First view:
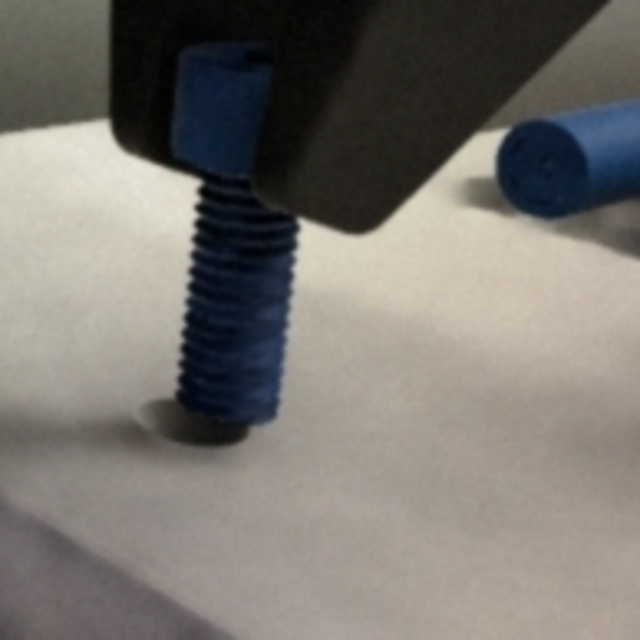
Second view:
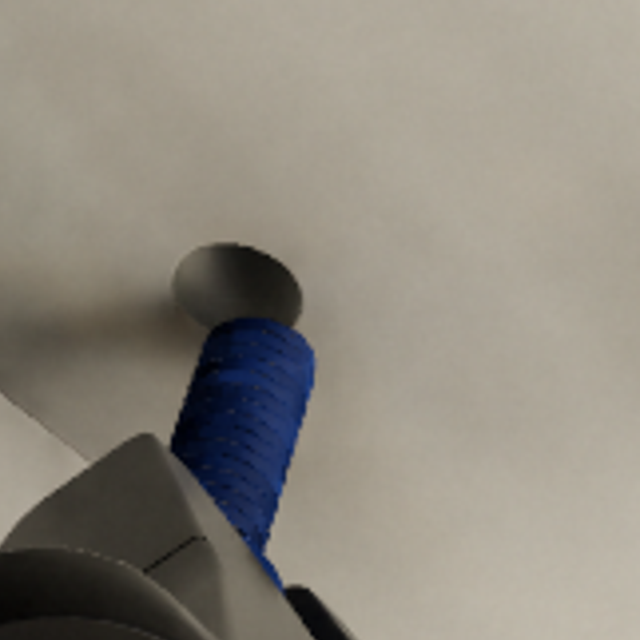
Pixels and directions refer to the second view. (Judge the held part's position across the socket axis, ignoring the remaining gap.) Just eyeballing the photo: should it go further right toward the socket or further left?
It should go further left.

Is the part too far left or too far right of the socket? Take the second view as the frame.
right

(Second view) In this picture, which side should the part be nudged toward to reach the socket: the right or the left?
It should be nudged toward the left.

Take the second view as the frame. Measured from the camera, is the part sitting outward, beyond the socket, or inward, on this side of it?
Outward

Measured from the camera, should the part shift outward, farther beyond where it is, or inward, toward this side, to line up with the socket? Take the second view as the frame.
Inward
